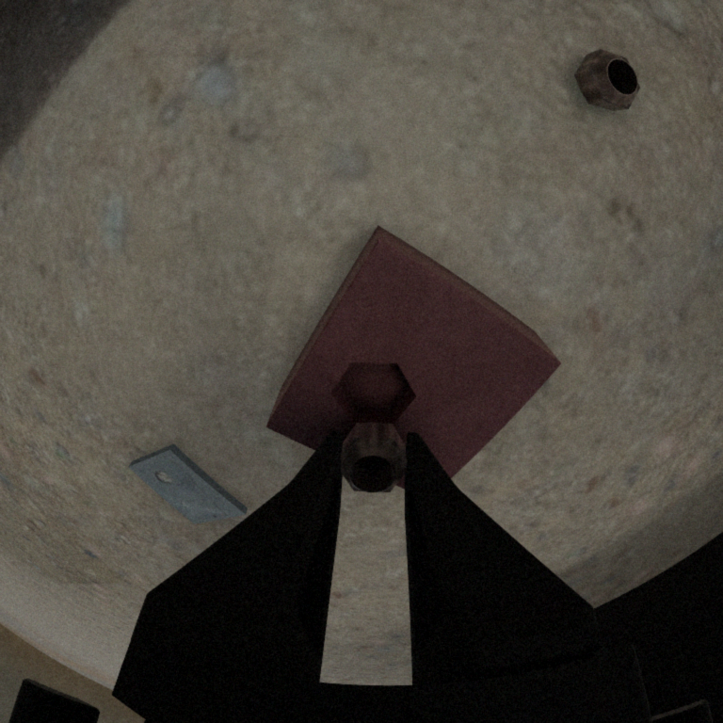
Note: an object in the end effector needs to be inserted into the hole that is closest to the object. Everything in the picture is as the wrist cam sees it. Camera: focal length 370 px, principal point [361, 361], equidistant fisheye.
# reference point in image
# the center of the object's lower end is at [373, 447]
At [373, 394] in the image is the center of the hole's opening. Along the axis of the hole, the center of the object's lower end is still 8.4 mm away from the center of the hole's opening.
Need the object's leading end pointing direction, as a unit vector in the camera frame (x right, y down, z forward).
[0.04, -0.29, 0.96]

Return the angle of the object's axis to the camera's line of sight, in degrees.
30.4°

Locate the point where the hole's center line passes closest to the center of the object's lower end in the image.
[373, 410]

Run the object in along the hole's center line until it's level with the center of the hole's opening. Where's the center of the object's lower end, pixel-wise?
[373, 430]

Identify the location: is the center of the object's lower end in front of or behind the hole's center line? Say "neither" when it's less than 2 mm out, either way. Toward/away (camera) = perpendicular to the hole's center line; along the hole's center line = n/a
Behind

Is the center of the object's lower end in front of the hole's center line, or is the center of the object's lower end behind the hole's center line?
Behind

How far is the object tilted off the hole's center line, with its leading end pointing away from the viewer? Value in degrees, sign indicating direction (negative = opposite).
12.3

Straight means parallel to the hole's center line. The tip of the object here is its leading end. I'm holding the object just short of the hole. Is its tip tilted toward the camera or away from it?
Away from the camera.

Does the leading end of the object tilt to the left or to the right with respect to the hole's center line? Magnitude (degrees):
Right, 0.4°
